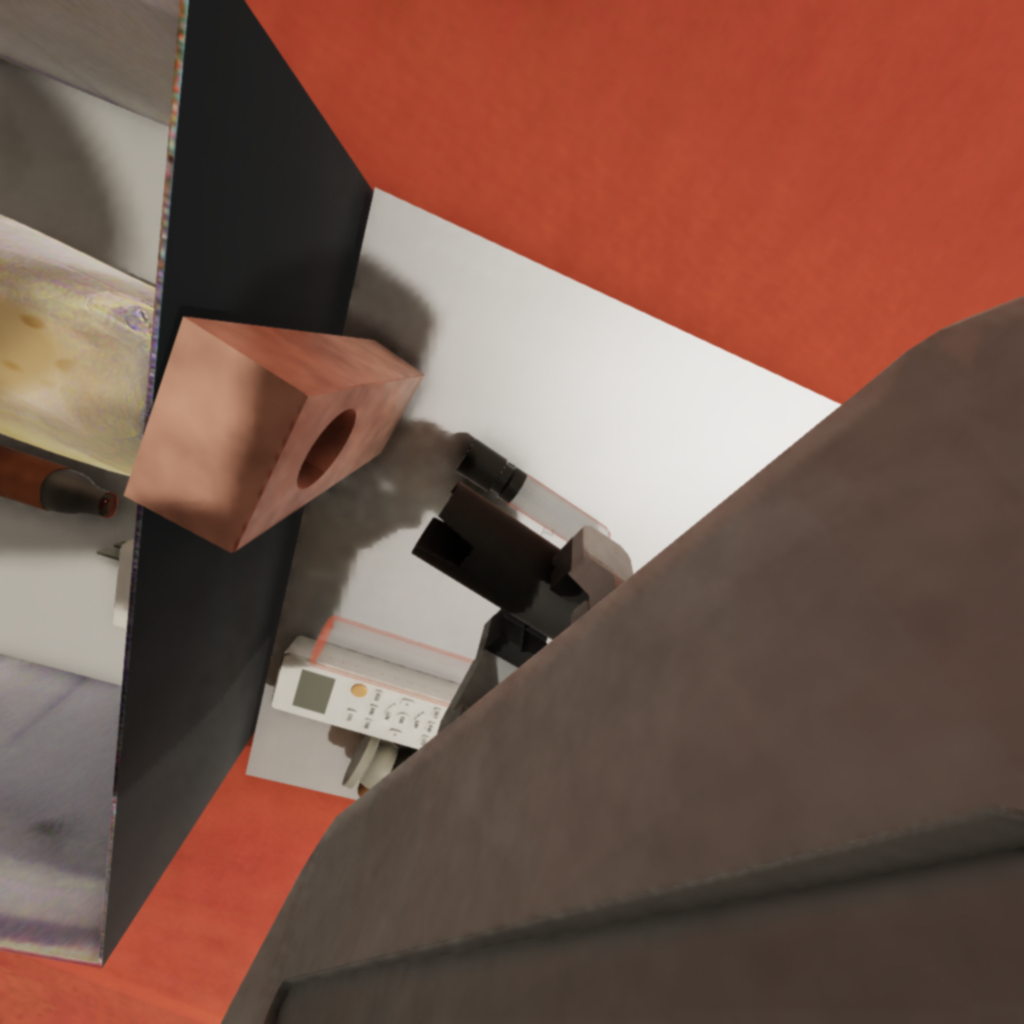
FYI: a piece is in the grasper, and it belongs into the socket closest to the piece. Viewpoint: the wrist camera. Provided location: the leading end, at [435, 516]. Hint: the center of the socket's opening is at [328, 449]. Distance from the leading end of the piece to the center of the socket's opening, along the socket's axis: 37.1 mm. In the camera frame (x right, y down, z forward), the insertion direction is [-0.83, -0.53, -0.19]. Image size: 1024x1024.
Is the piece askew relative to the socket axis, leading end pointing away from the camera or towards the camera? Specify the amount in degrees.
1° towards

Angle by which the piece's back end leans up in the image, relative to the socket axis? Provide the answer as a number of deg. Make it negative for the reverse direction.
-1

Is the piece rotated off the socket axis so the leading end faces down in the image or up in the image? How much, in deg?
1° up

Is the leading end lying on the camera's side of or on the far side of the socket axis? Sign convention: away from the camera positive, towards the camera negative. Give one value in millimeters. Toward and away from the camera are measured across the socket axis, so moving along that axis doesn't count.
-4.2

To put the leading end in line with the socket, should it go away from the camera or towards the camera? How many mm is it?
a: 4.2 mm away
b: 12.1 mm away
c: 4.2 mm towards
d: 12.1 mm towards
a

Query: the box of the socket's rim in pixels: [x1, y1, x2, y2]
[297, 408, 355, 488]

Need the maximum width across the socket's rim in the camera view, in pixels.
96

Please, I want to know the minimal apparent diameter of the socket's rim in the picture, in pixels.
27

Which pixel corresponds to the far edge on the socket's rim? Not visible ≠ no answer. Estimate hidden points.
[338, 455]

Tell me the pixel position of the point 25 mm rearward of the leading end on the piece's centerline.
[502, 560]

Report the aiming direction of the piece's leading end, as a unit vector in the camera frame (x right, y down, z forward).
[-0.81, -0.55, -0.19]

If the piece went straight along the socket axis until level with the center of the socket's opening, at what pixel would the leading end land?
[323, 448]

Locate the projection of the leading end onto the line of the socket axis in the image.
[436, 515]
